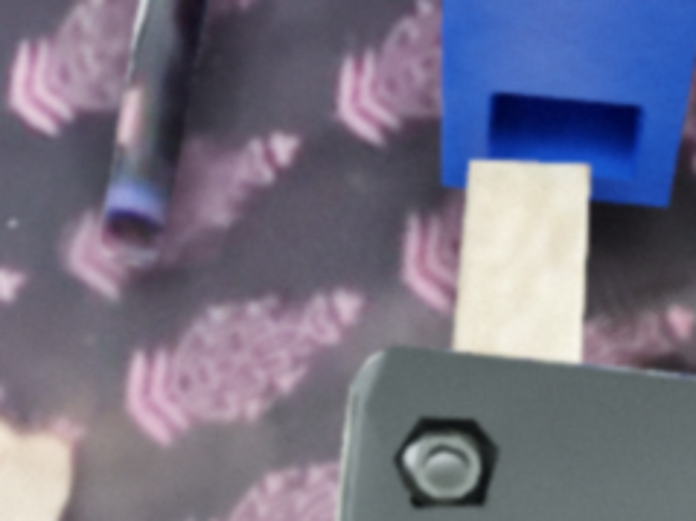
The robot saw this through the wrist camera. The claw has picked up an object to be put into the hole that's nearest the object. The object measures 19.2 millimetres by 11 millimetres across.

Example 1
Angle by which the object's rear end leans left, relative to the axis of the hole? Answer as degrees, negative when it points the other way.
-1.1

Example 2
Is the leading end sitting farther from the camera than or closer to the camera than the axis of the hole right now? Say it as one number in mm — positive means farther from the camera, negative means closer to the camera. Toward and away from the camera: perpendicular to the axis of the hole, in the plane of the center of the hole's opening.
8

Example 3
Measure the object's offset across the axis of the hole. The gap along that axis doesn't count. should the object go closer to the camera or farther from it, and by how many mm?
closer to the camera, 8 mm

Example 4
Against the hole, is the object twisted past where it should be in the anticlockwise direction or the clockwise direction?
anticlockwise

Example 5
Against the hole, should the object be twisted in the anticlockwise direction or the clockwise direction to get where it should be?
clockwise

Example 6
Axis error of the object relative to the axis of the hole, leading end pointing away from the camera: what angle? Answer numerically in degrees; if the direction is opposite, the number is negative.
1.2
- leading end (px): (529, 184)
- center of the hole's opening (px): (564, 136)
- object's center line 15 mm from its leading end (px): (524, 257)
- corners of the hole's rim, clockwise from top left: (489, 91), (646, 106), (634, 179), (486, 165)
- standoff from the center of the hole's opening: 3 mm
